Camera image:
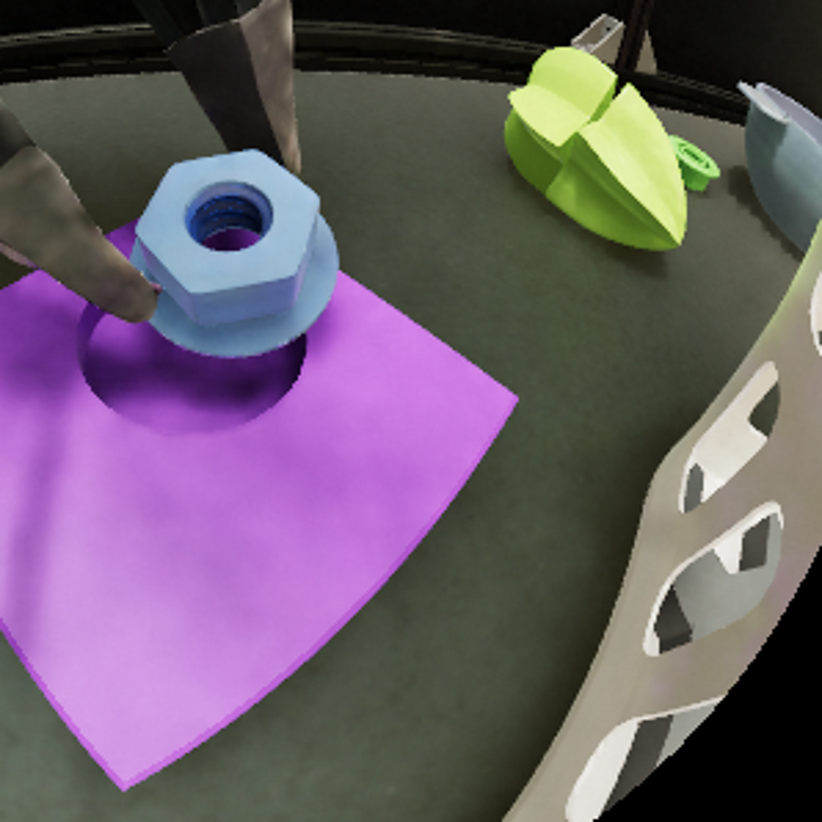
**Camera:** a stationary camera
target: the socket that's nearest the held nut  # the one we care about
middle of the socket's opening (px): [191, 329]
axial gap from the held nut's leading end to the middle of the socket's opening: 9.2 mm
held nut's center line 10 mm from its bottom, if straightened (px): [235, 213]
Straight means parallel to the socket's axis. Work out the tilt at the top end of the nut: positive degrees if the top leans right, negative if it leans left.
-6°
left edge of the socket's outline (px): [77, 325]
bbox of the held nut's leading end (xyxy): [131, 183, 336, 359]
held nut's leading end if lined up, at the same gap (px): [190, 292]
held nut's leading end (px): [233, 261]
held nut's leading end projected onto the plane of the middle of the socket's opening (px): [231, 299]
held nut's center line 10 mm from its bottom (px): [229, 224]
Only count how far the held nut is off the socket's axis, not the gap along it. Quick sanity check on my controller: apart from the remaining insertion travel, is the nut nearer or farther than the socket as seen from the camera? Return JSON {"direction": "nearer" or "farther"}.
{"direction": "farther"}
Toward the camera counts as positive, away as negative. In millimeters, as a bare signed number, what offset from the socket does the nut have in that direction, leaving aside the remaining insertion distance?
-6.9
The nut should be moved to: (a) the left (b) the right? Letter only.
a
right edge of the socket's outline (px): [306, 330]
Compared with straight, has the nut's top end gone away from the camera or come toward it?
Toward
